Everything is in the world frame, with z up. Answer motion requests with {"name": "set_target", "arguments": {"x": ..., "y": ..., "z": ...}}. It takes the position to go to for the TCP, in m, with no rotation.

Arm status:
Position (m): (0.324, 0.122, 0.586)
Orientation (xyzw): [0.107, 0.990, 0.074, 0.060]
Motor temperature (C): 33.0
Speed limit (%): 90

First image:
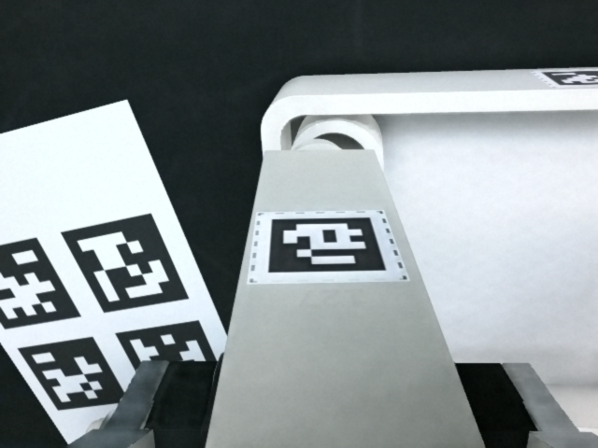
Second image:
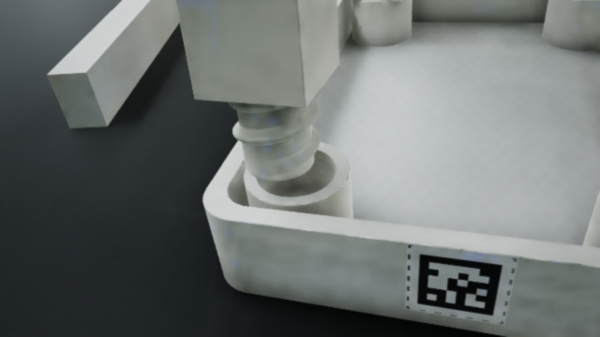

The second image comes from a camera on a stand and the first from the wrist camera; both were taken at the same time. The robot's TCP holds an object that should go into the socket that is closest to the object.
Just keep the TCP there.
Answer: {"name": "set_target", "arguments": {"x": 0.324, "y": 0.122, "z": 0.586}}
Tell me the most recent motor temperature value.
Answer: 33.0 C
